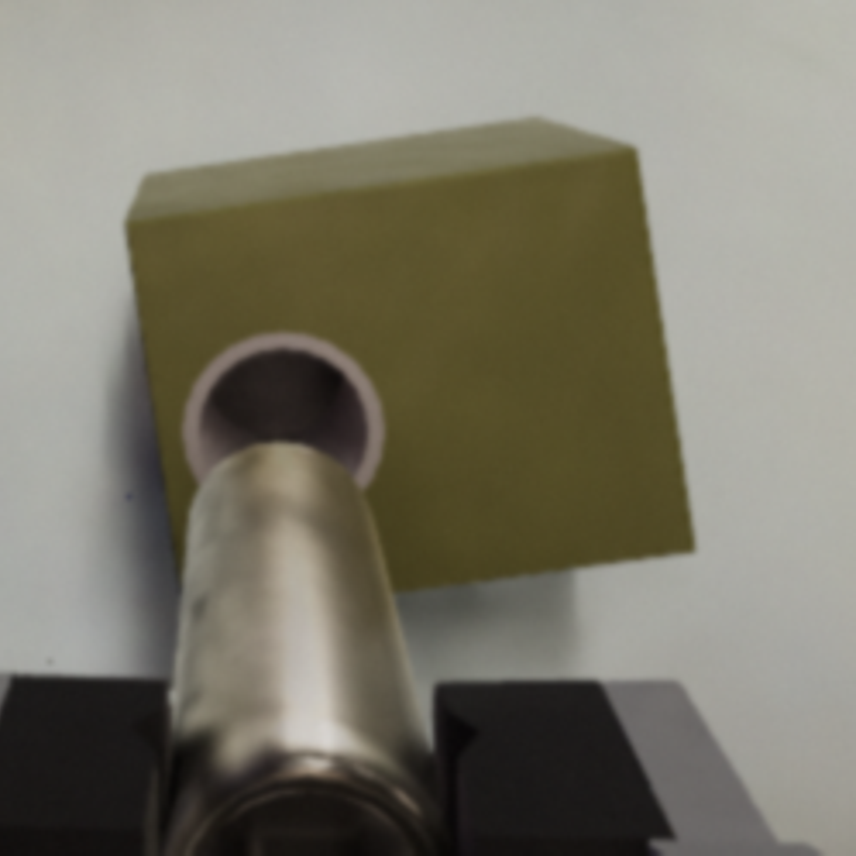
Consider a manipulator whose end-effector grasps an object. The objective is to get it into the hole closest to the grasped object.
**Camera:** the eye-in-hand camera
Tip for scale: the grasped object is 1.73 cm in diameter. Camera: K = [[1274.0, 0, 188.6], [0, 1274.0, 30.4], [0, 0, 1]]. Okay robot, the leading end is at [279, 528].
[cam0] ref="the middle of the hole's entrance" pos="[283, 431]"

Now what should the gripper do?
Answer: Shift the object 1.8 mm right. Then slide it straight in.
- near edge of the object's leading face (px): [266, 437]
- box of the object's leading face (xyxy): [187, 438, 372, 617]
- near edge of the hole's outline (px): [270, 347]
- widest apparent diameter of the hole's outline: 170 px
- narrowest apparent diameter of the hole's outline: 165 px
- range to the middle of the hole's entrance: 15.3 cm
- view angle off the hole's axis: 18°
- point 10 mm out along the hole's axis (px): [288, 461]
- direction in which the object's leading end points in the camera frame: [0.04, -0.04, 1.00]
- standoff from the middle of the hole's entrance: 26.0 mm
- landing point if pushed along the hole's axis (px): [268, 437]
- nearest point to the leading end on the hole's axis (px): [298, 521]
